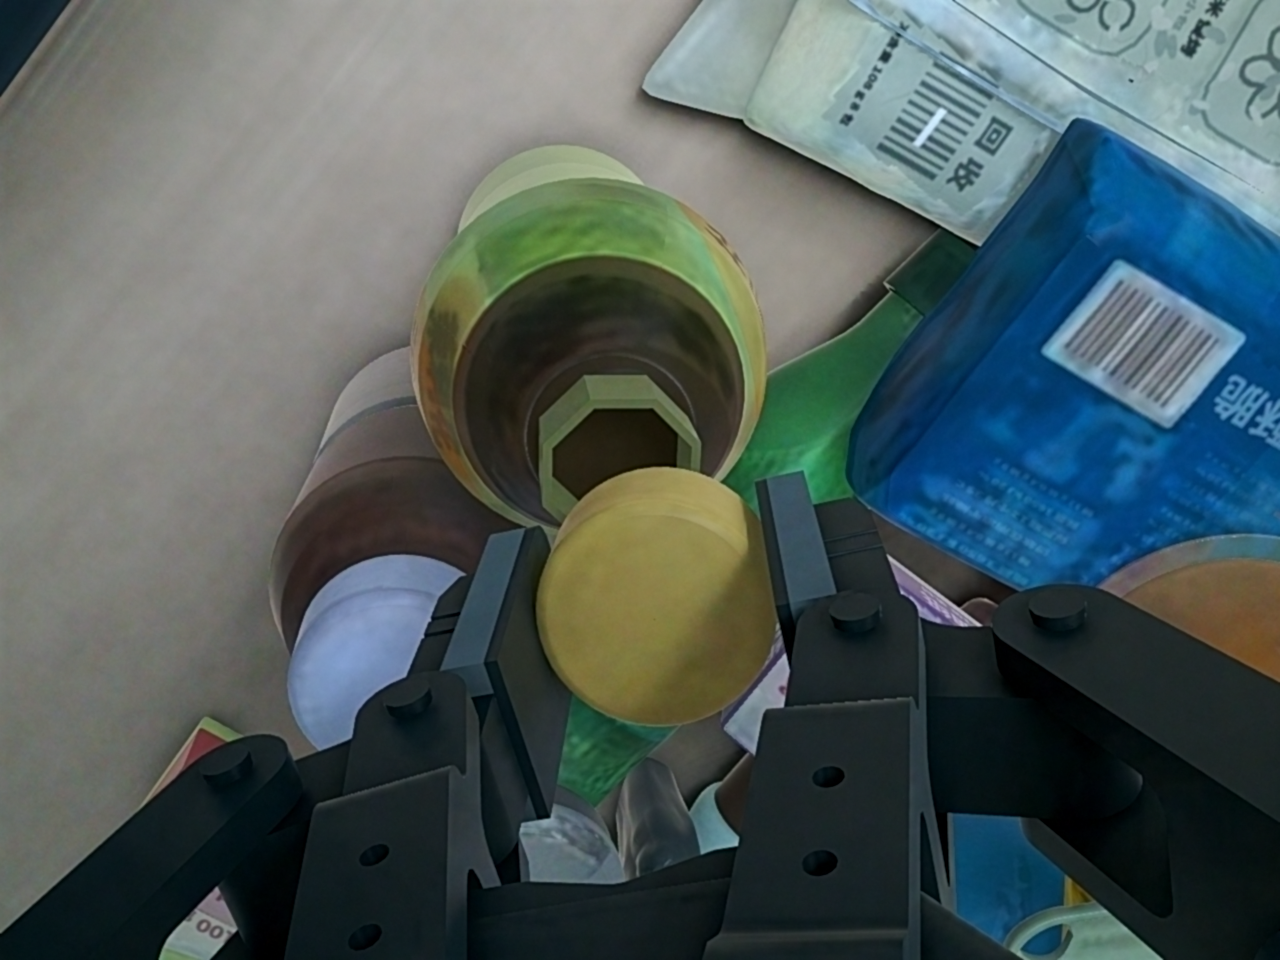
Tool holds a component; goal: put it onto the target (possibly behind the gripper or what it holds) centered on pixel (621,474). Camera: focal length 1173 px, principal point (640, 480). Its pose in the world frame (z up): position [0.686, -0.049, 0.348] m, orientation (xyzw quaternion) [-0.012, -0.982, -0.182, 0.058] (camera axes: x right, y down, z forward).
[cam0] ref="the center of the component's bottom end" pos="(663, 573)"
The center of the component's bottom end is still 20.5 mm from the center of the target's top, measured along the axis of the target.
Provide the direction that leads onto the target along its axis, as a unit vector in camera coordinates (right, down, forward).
[-0.12, -0.35, 0.93]

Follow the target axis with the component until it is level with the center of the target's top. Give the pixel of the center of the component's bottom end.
(645, 516)

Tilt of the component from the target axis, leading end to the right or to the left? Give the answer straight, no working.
right

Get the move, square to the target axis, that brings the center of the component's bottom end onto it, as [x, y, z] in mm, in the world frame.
[3.6, -7.0, 0.0]

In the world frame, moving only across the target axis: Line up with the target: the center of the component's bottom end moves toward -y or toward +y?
-y

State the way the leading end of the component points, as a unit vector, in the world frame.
[-0.20, 0.10, -0.98]

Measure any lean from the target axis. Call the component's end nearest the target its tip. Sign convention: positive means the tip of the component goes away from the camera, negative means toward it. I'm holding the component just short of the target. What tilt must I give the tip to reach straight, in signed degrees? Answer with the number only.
-9

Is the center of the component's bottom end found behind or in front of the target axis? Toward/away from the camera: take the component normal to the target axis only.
behind

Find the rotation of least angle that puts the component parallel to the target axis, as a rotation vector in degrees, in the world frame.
[-6, -11, 0]
